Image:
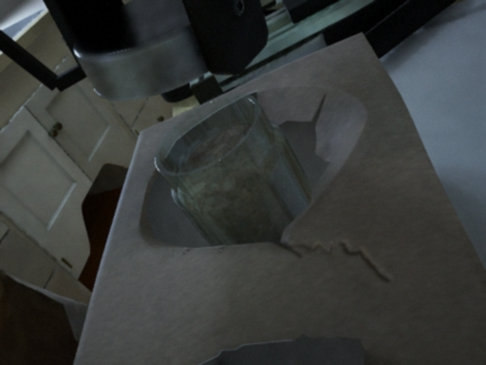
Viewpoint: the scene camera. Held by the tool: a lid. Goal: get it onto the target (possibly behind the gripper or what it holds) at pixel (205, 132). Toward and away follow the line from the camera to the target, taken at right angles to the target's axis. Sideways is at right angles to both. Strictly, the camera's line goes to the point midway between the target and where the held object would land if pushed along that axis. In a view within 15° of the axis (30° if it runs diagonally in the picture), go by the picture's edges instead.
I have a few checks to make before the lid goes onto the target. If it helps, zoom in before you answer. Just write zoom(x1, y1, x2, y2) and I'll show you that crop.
zoom(80, 0, 370, 290)
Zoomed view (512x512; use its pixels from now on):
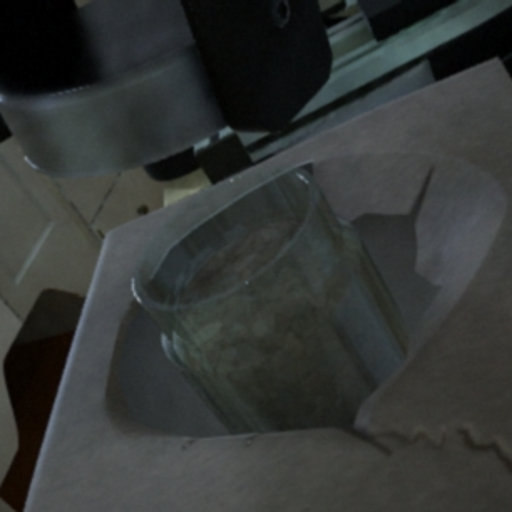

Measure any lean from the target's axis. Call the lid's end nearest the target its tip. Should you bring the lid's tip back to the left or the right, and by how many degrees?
The right, 9°

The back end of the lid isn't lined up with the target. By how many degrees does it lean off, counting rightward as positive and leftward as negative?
+9°

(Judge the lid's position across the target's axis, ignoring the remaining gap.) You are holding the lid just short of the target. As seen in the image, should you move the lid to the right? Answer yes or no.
No

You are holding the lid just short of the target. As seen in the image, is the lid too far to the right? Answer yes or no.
Yes

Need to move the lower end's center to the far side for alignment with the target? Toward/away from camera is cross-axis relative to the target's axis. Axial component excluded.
no

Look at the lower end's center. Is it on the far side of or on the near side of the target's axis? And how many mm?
far side, 1.4 mm

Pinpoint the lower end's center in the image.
(153, 102)

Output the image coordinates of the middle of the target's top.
(221, 233)

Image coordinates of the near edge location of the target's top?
(252, 281)

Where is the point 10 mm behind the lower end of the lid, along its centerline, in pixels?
(128, 44)

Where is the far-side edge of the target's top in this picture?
(197, 194)

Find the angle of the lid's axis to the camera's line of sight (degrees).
70 degrees

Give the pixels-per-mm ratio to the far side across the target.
2.6

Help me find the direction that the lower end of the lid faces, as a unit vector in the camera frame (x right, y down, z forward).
[0.29, 0.73, 0.62]

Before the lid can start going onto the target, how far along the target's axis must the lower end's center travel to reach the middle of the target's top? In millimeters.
26.0 mm

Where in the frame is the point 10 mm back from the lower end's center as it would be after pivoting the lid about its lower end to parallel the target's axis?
(118, 48)

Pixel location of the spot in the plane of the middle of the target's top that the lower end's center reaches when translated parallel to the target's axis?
(231, 222)
